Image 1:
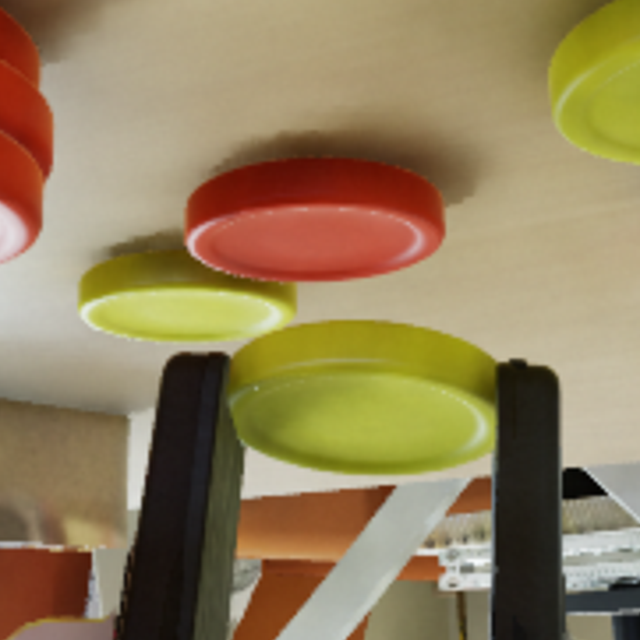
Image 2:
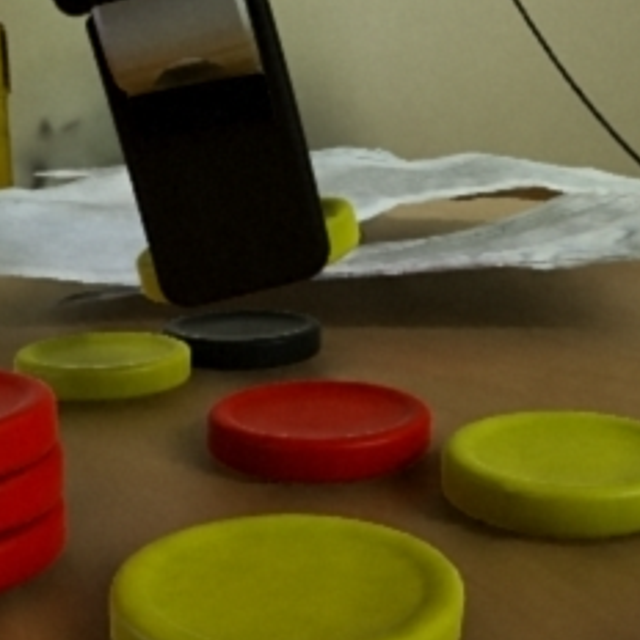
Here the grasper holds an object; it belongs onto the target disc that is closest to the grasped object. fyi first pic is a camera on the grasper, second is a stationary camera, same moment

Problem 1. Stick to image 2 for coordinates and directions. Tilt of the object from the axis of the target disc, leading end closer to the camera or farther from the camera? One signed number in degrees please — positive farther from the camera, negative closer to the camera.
5
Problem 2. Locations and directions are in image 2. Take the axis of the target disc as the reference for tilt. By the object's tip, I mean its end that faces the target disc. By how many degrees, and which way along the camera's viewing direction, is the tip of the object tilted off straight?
5° away from the camera
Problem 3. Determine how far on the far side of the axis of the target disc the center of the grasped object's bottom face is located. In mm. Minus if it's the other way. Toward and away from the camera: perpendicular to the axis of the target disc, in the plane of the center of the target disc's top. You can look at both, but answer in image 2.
5.5
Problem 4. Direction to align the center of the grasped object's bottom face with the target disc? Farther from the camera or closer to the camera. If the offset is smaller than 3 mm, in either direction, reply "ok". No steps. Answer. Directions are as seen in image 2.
Closer
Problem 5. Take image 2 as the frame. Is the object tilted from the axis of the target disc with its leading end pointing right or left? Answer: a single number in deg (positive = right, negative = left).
12
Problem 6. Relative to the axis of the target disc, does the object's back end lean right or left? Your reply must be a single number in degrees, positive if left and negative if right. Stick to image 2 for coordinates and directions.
12
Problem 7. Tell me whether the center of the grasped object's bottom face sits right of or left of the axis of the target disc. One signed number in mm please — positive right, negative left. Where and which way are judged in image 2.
-9.1
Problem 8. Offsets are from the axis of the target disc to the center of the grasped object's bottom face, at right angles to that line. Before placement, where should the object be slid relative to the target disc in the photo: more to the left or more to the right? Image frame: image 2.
It should be slid more to the right.
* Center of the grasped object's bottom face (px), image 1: [367, 381]
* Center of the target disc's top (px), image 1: [316, 247]
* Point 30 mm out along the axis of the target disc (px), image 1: [323, 492]
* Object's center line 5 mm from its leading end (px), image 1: [365, 423]
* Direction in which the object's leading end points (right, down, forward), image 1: [0.04, -0.88, 0.47]
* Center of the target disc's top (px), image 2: [319, 407]
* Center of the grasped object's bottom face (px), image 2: [252, 266]
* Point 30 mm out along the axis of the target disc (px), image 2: [315, 188]
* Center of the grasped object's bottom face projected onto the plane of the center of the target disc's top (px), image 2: [255, 397]
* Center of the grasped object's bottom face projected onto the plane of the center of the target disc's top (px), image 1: [361, 220]
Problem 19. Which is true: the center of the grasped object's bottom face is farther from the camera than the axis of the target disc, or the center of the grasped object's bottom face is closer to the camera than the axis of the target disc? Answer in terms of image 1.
Closer
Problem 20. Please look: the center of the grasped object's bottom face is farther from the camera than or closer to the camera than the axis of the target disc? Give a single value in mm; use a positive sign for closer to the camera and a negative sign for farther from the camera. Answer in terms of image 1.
9.2
